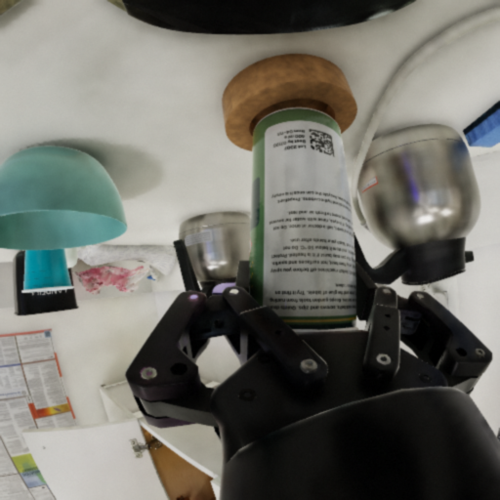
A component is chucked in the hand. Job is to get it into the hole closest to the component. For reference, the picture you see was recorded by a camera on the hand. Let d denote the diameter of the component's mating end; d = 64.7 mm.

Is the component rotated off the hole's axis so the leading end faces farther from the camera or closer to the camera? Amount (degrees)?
10 deg farther
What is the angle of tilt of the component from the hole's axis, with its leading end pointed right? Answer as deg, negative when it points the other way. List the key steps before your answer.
Leading end at (296, 135)
50 mm back along its center line: (300, 195)
If it were straight, that would be at (311, 198)
The difference has a component of 9.7 px left
At about 1.48 px/mm, that's 9.7 / 1.48 = 6.6 mm
Its rear end leans asin(6.6 / 50) = 8° that way, so its leading end points right
=> 8
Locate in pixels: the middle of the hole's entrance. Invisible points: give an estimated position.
(292, 124)
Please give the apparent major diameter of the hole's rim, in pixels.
87
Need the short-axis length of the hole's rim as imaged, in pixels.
44
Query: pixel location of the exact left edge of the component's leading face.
(255, 140)
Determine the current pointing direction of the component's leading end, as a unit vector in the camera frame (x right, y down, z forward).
[0.03, -0.98, 0.21]
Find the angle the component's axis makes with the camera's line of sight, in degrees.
52
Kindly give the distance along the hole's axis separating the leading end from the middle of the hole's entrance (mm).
9.4
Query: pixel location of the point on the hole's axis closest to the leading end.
(295, 135)
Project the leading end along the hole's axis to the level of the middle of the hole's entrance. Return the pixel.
(294, 124)
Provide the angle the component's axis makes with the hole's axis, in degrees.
12
